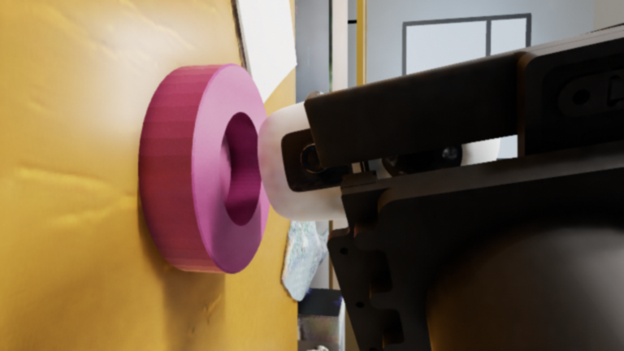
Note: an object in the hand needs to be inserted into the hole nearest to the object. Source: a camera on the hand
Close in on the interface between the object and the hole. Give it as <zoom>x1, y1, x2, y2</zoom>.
<zoom>130, 60, 360, 290</zoom>
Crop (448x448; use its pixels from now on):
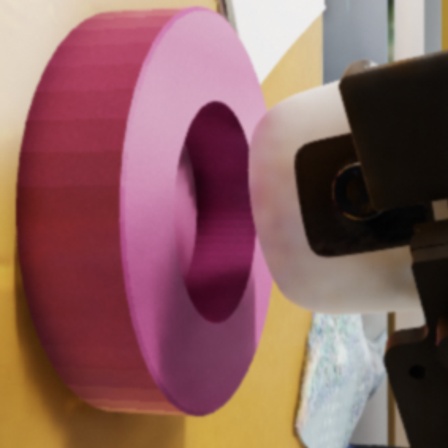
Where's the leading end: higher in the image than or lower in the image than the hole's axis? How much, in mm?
0.3 mm higher
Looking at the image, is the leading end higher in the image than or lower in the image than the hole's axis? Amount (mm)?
0.3 mm higher
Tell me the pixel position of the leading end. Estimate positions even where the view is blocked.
[281, 211]
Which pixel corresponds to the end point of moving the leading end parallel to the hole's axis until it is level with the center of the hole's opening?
[215, 211]
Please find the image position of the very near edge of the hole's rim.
[174, 212]
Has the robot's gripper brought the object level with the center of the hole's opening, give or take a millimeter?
No
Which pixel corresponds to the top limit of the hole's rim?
[221, 101]
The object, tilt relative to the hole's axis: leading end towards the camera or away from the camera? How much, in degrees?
1 degree away
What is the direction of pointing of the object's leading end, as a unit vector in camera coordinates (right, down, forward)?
[-0.97, 0.17, 0.19]
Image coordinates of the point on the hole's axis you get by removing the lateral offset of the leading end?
[286, 212]
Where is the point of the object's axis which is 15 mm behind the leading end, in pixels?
[329, 202]
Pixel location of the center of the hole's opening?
[222, 212]
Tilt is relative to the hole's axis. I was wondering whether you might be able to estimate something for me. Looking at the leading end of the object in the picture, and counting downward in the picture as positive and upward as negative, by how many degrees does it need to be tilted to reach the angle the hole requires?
-10°
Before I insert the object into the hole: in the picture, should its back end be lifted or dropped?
Dropped
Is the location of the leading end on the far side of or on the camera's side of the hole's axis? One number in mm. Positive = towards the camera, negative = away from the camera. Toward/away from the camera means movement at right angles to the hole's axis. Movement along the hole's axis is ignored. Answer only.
5.6
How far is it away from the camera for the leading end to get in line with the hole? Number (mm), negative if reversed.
5.6
